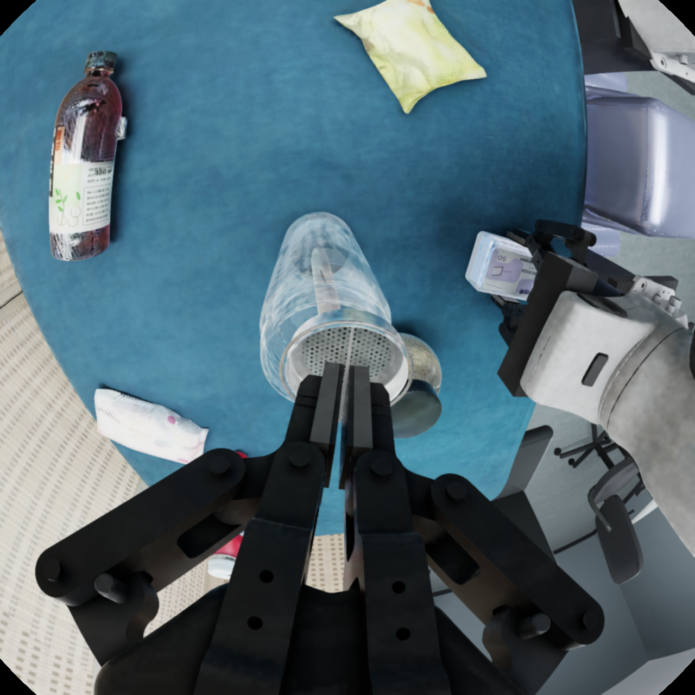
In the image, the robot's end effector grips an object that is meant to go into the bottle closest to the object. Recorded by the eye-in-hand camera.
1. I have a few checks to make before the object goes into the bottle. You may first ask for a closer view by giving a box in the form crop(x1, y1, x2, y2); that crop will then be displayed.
crop(220, 200, 460, 440)
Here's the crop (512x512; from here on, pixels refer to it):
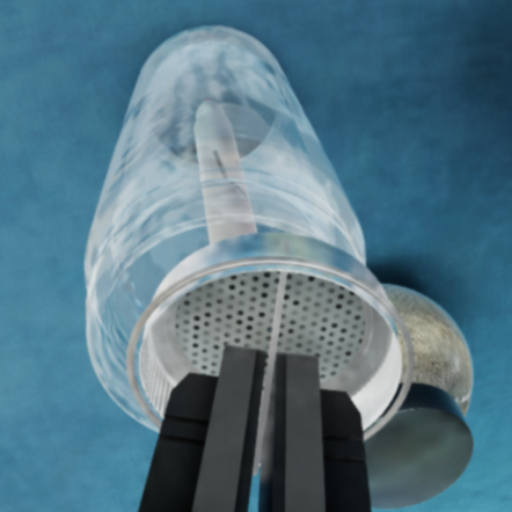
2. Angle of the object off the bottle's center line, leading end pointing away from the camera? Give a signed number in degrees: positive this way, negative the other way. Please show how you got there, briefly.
If it were straight, the object would be seen about 35° from end-on
It's seen about 40° from end-on
Its tail end leans 40 - 35 = 5° further from the camera, so its leading end points nearer to the camera
Answer: -5
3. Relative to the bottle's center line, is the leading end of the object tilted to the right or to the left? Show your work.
Leading end at (270, 328)
10 mm back along its center line: (270, 364)
If it were straight, that would be at (275, 359)
The difference has a component of 5.9 px to the left
At about 5.59 px/mm, that's 5.9 / 5.59 = 1.1 mm
Its tail end leans asin(1.1 / 10) = 6° that way, so its leading end points to the right
Answer: Right
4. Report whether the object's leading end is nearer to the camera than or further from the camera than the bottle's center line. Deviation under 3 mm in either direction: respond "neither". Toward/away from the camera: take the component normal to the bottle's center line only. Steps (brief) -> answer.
Leading end at (270, 328), bottle at (232, 343)
Gap along the axis ≈ 5.1 mm
Pushed straight in, it lands at (267, 313)
Its miss has a component of 25.3 px nearer to the camera
Scale that way ≈ 4.13 px/mm
Offset = 25.3 / 4.13 = 6.1 mm
Answer: Nearer
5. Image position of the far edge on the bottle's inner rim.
(247, 438)
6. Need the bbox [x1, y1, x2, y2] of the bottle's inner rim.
[99, 223, 363, 439]
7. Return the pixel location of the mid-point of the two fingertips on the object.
(262, 420)
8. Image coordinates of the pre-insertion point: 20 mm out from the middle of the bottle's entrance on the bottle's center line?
(239, 408)
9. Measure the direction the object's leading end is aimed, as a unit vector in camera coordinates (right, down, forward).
[-0.01, -0.63, 0.77]
